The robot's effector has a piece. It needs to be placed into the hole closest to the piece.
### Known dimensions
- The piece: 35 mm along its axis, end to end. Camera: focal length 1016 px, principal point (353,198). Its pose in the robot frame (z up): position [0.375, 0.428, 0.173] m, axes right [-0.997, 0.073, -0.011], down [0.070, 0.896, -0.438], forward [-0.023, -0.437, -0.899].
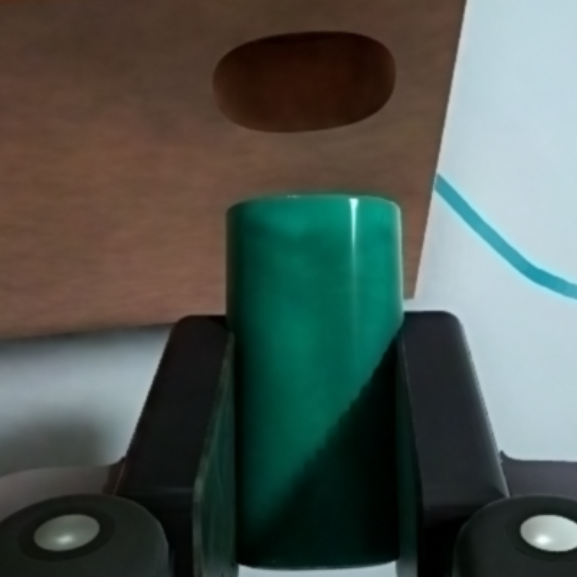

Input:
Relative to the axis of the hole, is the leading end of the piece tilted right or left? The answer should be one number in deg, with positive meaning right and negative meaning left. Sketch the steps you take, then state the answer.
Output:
Leading end at (313,212)
30 mm back along its center line: (318,506)
If it were straight, that would be at (342,502)
The difference has a component of 24.8 px left
At about 10.39 px/mm, that's 24.8 / 10.39 = 2.4 mm
Its rear end leans asin(2.4 / 30) = 5° that way, so its leading end points right
Answer: 5

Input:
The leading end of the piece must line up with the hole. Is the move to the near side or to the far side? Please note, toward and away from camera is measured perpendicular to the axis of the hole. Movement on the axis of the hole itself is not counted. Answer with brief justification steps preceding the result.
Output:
Leading end at (313,212), hole at (305,85)
Gap along the axis ≈ 11.2 mm
Pushed straight in, it lands at (304,120)
Its miss has a component of 34.5 px to the far side
Scale that way ≈ 4.87 px/mm
Offset = 34.5 / 4.87 = 7.1 mm
Answer: near side

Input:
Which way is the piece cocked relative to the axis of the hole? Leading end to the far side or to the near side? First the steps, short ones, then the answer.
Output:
If it were straight, the piece would be seen about 65° from end-on
It's seen about 79° from end-on
Its rear end leans 79 - 65 = 14° to the far side, so its leading end points to the near side
Answer: near side

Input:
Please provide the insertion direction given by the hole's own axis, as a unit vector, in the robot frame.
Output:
[0.03, -1.00, 0.00]

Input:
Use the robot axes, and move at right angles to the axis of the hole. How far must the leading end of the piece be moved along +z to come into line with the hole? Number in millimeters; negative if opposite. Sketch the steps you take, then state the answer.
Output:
Move right ≈ 0.5 mm, along [-1.00, -0.03, 0.00]
Move to the far side ≈ -7.1 mm, along [0.00, 0.00, -1.00]
z: 0.5 × 0.0 + -7.1 × -1.0 = 7.1 mm
Answer: 7.1

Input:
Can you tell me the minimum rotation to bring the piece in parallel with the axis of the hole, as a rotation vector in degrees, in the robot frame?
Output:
[14, 0, 5]

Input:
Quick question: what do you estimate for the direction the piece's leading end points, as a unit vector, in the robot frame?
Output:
[-0.05, -0.97, 0.24]

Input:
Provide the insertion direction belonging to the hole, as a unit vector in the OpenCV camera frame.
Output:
[-0.11, -0.89, 0.44]

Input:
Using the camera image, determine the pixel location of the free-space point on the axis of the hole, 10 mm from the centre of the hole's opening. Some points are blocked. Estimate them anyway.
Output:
(313,170)

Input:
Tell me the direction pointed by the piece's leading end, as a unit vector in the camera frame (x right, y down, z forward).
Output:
[-0.03, -0.98, 0.21]

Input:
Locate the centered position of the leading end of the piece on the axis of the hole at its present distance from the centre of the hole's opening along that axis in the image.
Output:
(314,181)
